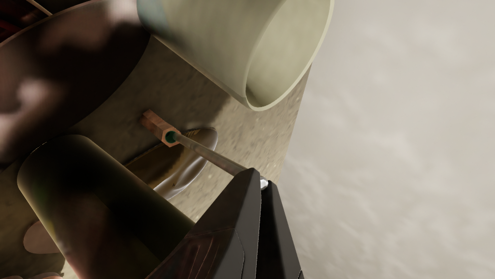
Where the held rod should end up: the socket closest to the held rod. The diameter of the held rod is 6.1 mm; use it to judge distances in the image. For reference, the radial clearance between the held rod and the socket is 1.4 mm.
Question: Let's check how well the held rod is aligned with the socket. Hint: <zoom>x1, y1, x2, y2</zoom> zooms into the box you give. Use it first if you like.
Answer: <zoom>150, 100, 250, 200</zoom>
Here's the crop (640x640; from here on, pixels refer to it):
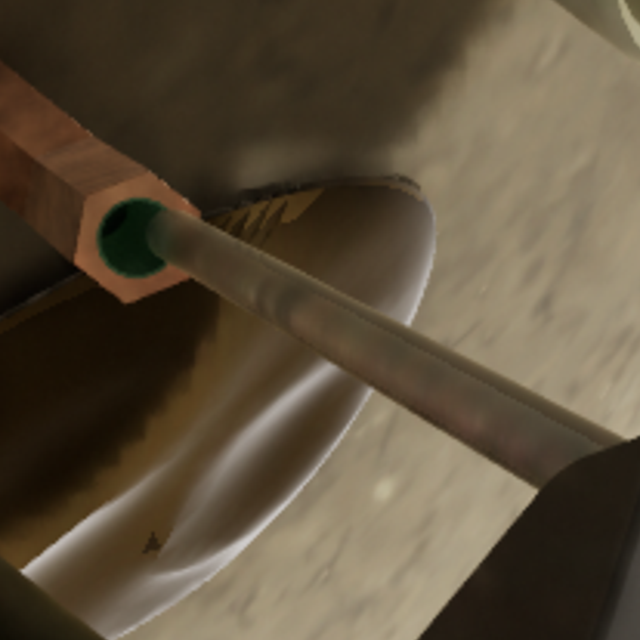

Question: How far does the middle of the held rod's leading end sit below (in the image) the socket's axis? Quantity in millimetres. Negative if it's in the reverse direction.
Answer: -0.3

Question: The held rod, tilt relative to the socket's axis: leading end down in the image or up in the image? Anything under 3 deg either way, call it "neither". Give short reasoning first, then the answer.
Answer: Leading end at (169, 233)
50 mm back along its center line: (296, 304)
If it were straight, that would be at (290, 317)
The difference has a component of 11.9 px up in the image
At about 9.91 px/mm, that's 11.9 / 9.91 = 1.2 mm
Its rear end leans asin(1.2 / 50) = 1° that way, so its leading end points down in the image
Answer: neither
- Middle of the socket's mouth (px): (138, 238)
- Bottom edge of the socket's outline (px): (139, 275)
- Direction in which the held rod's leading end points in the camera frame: [-0.44, -0.15, 0.89]
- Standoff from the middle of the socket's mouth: 0.2 mm
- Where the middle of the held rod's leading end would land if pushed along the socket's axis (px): (169, 233)
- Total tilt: 2 deg
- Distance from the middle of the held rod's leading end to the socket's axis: 3.7 mm
